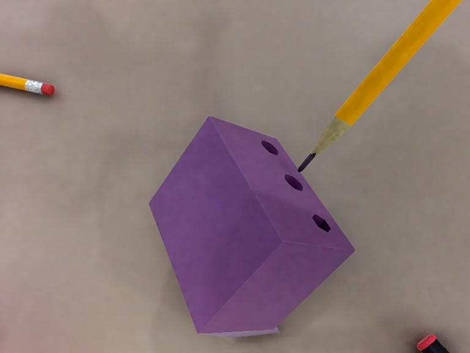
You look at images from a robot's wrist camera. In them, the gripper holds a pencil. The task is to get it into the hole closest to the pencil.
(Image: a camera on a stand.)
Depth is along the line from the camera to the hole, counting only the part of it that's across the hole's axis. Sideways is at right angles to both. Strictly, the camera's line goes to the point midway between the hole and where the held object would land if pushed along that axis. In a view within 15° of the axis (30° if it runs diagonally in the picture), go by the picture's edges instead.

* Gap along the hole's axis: 2.7 mm
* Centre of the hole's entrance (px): (293,182)
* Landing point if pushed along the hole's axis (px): (294,176)
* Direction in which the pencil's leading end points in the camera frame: [-0.56, 0.71, 0.43]
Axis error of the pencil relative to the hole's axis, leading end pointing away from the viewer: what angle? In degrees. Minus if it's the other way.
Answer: 0
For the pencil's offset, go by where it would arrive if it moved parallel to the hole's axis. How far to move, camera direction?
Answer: 5.0 mm toward the camera.
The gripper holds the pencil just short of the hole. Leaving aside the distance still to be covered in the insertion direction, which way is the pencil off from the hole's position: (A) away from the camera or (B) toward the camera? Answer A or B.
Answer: A
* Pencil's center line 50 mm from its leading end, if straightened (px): (389,65)
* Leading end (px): (298,171)
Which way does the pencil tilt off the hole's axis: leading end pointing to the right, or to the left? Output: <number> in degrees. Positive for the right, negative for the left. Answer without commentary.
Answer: 0
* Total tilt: 0°
